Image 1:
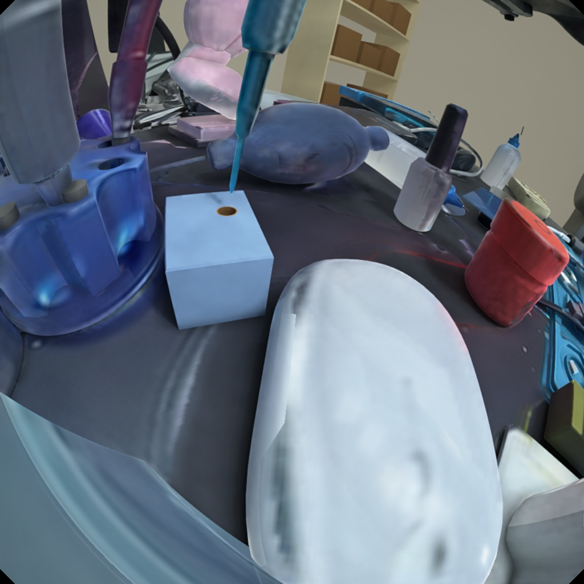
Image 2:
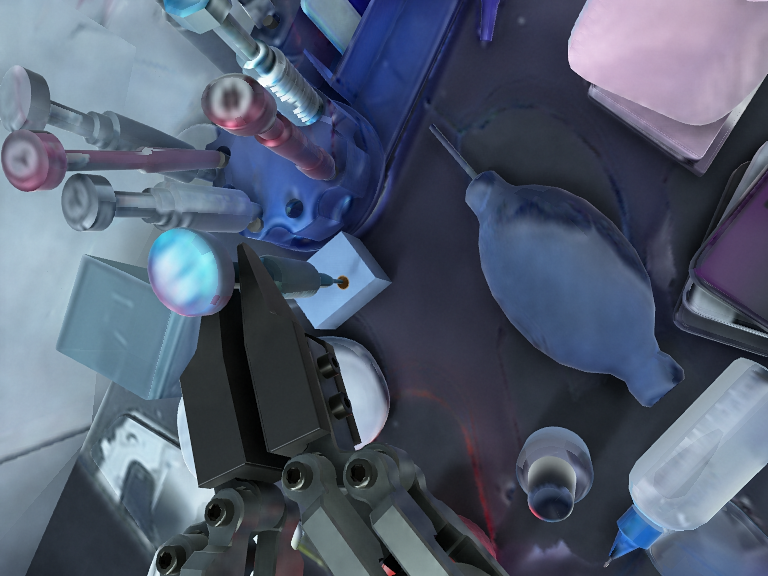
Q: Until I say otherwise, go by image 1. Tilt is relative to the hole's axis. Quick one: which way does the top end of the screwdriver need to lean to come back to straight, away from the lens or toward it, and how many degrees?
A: Toward the lens, 2°

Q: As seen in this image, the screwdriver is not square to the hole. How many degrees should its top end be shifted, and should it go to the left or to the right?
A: 6 degrees, to the left

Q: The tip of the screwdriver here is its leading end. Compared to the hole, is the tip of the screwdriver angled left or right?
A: Left.

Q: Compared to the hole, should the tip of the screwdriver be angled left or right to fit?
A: Right.

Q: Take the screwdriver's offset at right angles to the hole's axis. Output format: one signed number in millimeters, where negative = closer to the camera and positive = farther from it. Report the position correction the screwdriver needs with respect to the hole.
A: -1.8

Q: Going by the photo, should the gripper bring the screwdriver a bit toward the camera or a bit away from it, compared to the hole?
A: A bit toward the camera, 1.8 mm.

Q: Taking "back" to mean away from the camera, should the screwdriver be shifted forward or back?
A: forward

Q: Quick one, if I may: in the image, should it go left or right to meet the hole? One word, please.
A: left

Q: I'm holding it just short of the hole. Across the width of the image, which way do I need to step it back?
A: To the left.

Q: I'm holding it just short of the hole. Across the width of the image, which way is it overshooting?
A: To the right.
